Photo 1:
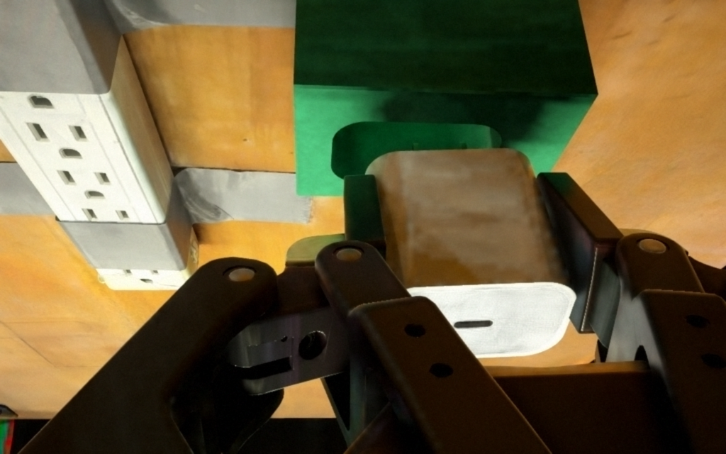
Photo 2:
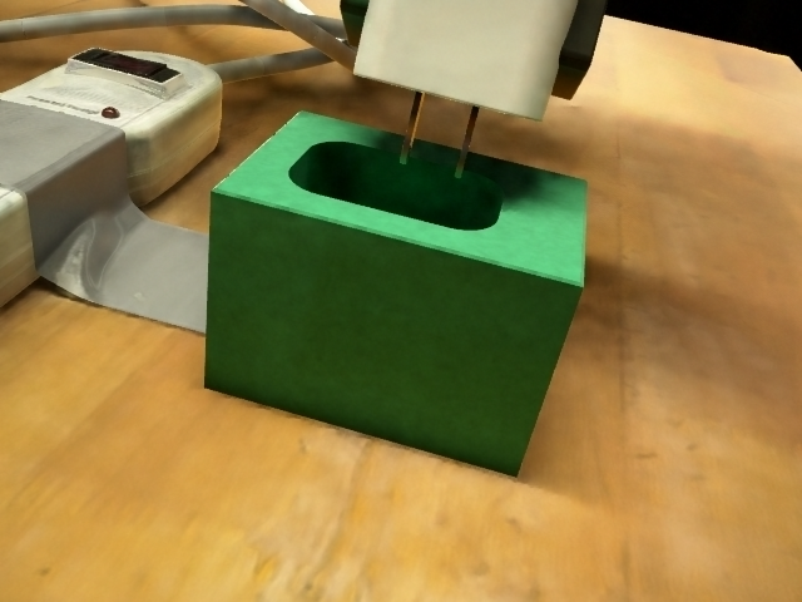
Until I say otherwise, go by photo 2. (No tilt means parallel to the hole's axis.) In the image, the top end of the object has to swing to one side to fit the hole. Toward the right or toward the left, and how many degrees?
Toward the left, 3°
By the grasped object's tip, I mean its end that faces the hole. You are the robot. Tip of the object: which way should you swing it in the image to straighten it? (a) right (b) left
a
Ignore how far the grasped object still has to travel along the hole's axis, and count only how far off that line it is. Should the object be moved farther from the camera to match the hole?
No
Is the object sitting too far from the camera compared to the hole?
Yes
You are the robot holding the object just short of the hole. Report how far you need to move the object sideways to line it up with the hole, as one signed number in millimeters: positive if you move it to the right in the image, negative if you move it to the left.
-6 mm
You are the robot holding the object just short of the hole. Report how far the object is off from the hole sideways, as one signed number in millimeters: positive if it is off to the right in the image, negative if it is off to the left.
+6 mm
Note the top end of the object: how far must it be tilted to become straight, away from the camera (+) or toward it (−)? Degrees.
-16°
